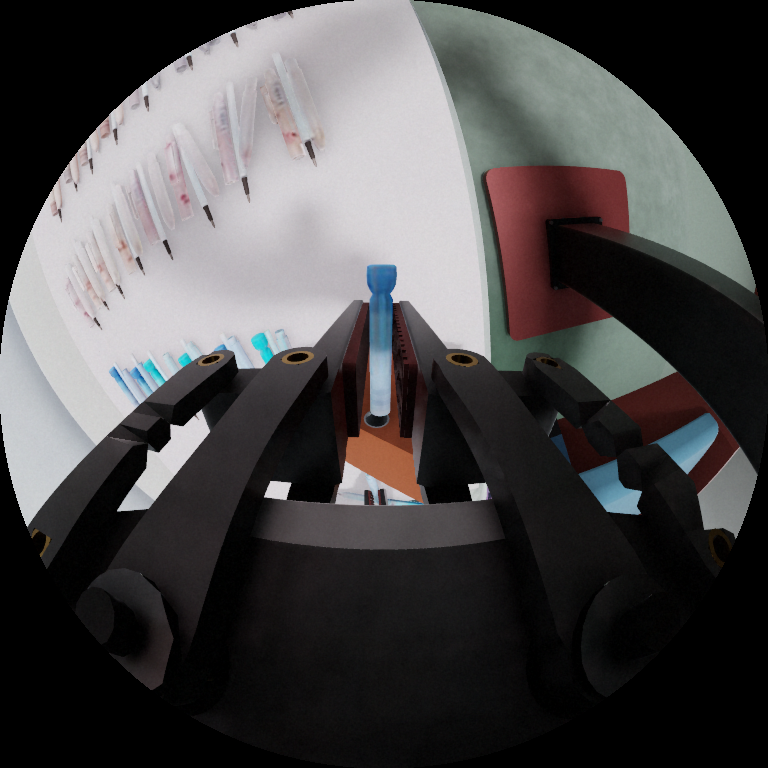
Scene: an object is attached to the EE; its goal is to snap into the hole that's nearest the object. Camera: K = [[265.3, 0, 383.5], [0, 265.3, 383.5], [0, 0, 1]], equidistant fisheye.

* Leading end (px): (380, 410)
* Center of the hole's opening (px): (376, 418)
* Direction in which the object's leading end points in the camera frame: [-0.01, 0.90, 0.44]
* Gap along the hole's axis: 2.2 mm
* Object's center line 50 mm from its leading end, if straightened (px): (381, 325)
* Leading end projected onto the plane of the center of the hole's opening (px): (380, 413)
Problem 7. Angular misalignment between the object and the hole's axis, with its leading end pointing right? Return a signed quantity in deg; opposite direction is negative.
0
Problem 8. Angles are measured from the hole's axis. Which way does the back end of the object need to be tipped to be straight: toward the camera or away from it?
The back end needs to be tipped toward the camera.
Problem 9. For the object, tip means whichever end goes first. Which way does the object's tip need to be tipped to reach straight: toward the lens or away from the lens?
Away from the lens, by 12°.
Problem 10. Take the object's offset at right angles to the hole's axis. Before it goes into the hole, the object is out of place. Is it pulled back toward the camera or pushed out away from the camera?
Pushed out
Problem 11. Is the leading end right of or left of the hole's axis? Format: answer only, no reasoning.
Right
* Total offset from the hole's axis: 4.1 mm
